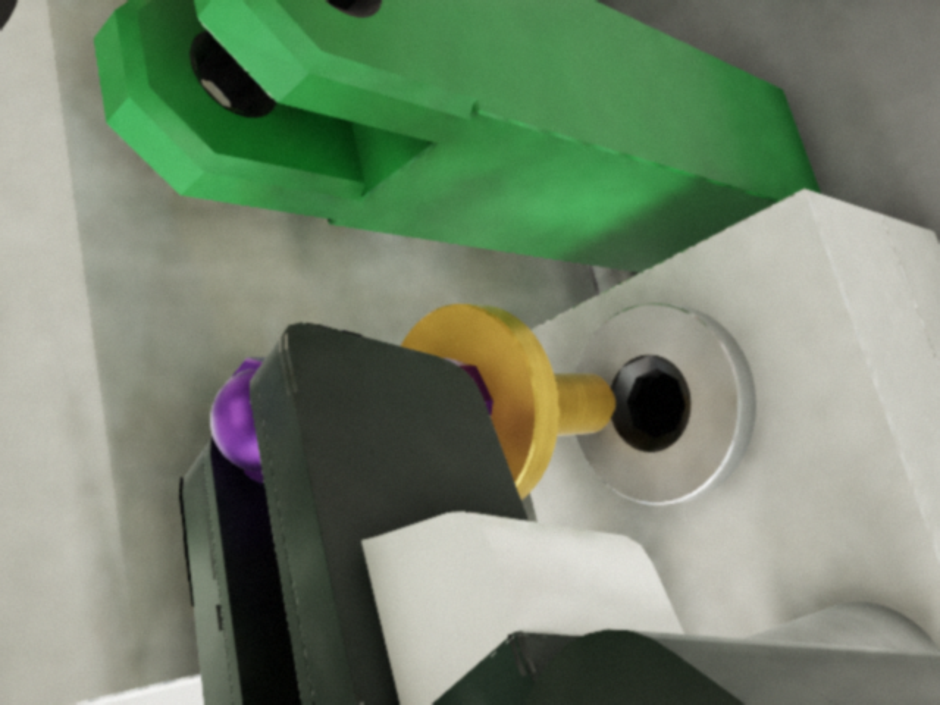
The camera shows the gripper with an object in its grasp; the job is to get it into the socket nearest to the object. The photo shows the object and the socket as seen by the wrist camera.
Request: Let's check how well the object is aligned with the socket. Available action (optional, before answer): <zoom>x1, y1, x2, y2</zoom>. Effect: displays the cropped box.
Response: <zoom>420, 290, 710, 580</zoom>
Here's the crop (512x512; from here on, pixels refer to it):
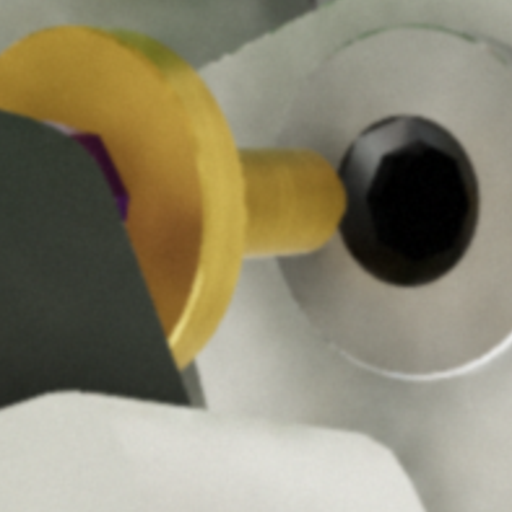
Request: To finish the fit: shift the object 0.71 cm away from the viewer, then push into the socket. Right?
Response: No. That move goes the wrong way. Move the object 0.71 cm toward the viewer. Then push it straight in.
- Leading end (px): (321, 198)
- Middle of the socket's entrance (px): (404, 200)
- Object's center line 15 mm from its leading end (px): (193, 205)
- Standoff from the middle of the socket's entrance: 0.05 cm
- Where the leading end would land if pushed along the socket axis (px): (325, 198)
